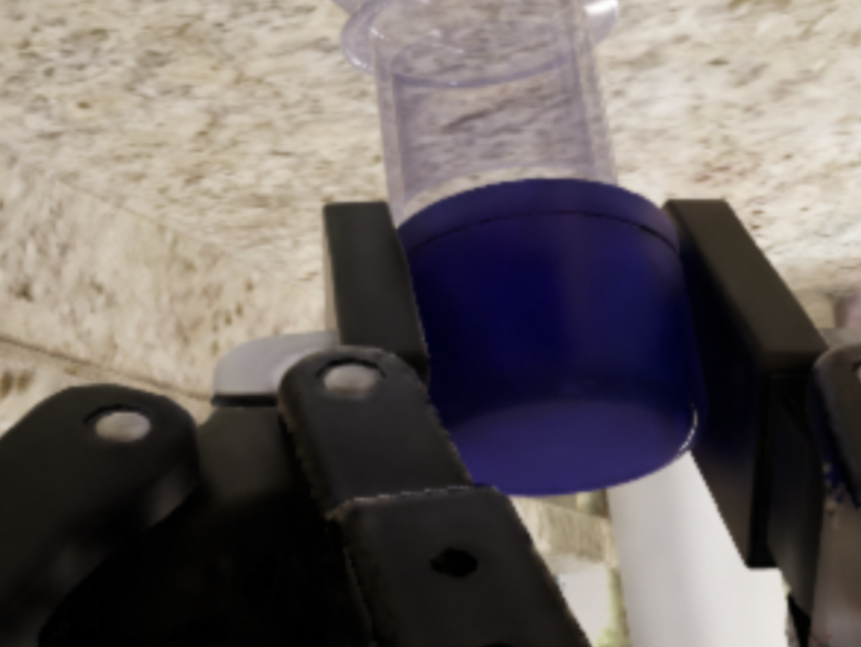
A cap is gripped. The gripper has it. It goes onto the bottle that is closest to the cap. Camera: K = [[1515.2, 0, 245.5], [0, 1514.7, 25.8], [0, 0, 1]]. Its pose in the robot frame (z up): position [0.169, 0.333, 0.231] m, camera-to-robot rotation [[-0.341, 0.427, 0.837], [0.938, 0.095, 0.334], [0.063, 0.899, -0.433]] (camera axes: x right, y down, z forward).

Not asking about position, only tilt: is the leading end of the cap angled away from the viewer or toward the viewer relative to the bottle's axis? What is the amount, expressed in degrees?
12° away

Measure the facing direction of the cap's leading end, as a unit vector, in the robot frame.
[0.17, 0.11, -0.98]

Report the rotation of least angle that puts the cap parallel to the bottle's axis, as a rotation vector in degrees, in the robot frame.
[-7, 10, 0]

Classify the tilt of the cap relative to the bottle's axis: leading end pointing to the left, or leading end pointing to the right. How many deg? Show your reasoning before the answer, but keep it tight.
Leading end at [526, 252]
20 mm back along its center line: [551, 431]
If it were straight, that would be at [554, 442]
The difference has a component of 1.6 px to the left
At about 10.13 px/mm, that's 1.6 / 10.13 = 0.2 mm
Its tail end leans asin(0.2 / 20) = 1° that way, so its leading end points to the right
Final answer: 1° right

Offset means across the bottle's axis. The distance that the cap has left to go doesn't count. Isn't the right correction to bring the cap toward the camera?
No

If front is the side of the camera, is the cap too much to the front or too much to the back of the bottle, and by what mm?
Too much to the front, 1.7 mm.

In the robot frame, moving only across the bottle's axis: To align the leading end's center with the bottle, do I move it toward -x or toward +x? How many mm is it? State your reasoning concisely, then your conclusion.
Move to the right ≈ -1.6 mm, along [-0.52, 0.85, 0.00]
Move away from the viewer ≈ 1.7 mm, along [0.85, 0.52, 0.00]
x: -1.6 × -0.52 + 1.7 × 0.85 = 2.3 mm
Final answer: 2.3 mm +x

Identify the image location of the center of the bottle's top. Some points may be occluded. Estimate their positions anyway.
[503, 202]

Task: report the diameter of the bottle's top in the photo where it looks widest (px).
232

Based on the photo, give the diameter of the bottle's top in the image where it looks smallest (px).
72

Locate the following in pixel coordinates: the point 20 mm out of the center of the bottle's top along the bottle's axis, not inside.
[529, 384]

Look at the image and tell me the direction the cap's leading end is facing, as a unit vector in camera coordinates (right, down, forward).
[-0.01, -0.80, 0.60]

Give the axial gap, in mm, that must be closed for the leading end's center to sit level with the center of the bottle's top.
6.4 mm

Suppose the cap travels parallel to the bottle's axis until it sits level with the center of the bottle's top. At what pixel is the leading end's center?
[517, 195]

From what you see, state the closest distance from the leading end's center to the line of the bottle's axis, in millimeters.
2.3
